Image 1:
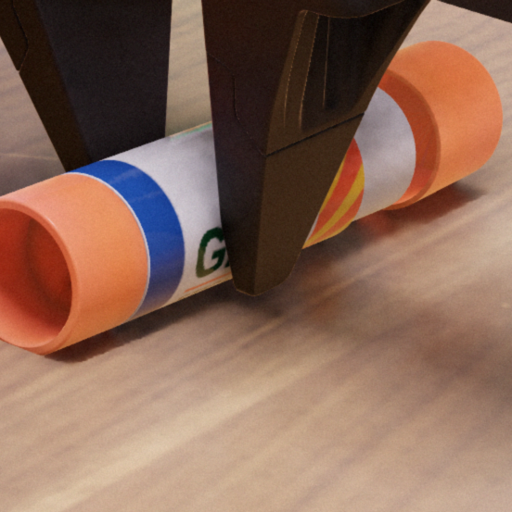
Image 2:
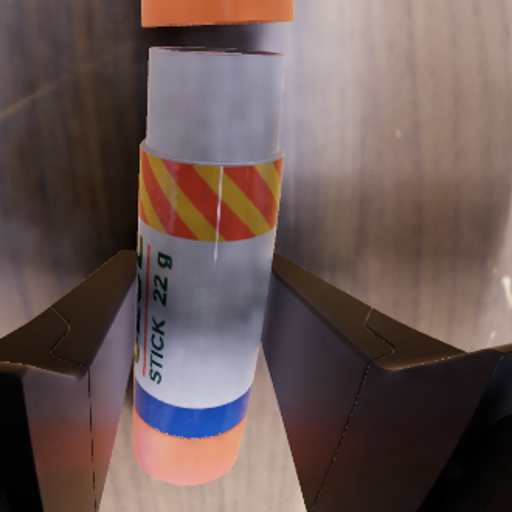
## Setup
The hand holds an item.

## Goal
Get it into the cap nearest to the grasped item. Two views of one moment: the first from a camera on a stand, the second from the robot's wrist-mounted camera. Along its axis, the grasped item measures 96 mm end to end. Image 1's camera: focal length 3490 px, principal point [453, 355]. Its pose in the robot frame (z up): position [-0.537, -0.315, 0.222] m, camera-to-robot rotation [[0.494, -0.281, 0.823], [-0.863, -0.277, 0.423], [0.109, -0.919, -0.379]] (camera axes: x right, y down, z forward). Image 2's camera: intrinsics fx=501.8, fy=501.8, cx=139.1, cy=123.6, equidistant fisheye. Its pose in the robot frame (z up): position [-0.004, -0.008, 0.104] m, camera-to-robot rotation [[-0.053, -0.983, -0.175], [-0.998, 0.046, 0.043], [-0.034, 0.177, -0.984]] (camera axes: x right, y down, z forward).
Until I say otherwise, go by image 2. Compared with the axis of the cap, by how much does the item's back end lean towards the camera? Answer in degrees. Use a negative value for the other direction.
0
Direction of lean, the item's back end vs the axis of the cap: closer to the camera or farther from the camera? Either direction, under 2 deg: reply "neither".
neither
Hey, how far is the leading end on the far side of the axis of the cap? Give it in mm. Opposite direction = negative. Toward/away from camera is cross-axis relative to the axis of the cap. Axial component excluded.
+0.2
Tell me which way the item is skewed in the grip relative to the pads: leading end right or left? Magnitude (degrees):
0 deg
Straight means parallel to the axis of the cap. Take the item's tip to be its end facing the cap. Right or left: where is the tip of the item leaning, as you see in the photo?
right
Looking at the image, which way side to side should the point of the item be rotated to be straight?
Left
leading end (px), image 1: [361, 145]
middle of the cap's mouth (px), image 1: [376, 138]
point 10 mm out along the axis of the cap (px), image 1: [348, 151]
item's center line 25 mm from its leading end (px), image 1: [279, 176]
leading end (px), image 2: [217, 50]
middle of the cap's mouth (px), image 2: [218, 23]
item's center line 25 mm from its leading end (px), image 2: [210, 183]
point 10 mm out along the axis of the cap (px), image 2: [220, 78]
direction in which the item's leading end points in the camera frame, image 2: [0.03, -0.98, -0.19]
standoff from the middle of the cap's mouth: 4.8 mm
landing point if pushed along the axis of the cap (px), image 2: [216, 23]
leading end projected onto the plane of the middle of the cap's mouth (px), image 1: [375, 139]
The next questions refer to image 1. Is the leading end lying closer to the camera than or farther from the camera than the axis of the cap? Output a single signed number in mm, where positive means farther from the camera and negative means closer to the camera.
+0.4
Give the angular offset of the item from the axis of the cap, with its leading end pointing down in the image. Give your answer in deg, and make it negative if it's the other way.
+2
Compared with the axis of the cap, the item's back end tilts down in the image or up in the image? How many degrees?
2 deg up
